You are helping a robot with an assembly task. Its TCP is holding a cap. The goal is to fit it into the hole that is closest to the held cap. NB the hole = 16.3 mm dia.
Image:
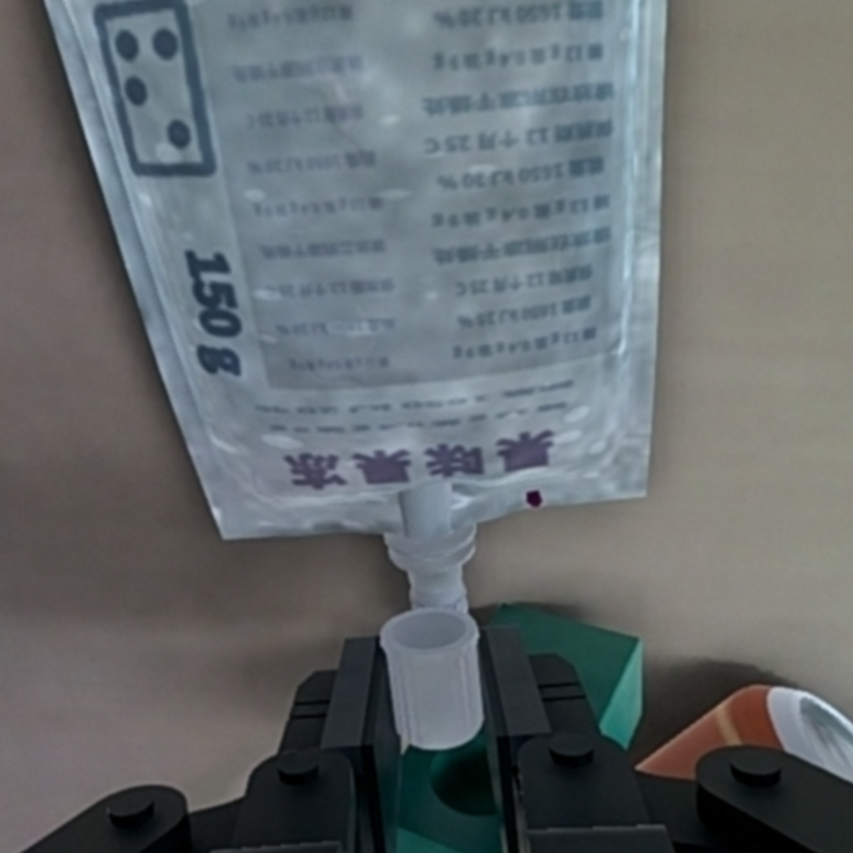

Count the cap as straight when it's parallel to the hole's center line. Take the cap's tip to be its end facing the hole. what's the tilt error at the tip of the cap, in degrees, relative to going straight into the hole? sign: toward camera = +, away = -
+13°
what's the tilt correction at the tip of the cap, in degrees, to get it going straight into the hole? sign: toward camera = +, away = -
-13°
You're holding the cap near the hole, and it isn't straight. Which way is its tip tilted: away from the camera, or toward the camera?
toward
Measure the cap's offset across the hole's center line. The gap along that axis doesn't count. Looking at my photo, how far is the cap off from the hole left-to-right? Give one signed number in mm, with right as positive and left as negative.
-5.5 mm
